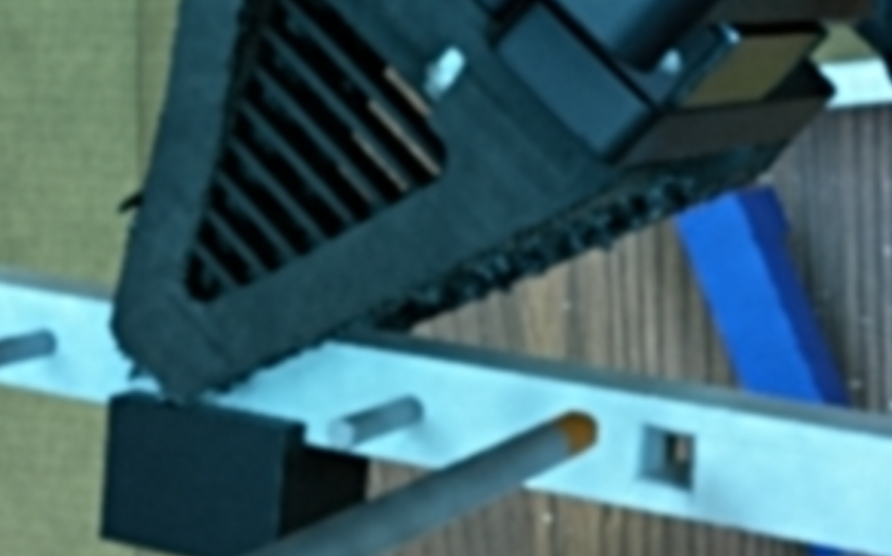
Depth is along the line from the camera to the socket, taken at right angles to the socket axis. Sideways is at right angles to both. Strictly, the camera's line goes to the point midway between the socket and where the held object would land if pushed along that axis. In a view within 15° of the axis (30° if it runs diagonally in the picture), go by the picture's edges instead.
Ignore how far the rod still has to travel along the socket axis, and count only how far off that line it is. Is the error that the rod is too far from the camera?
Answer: Yes
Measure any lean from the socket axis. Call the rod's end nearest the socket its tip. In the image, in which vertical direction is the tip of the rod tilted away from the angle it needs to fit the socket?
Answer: Up
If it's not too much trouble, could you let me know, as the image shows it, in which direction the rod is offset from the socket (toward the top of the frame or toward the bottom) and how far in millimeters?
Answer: Toward the top of the frame, 7 mm
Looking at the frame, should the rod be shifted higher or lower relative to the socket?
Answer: Lower
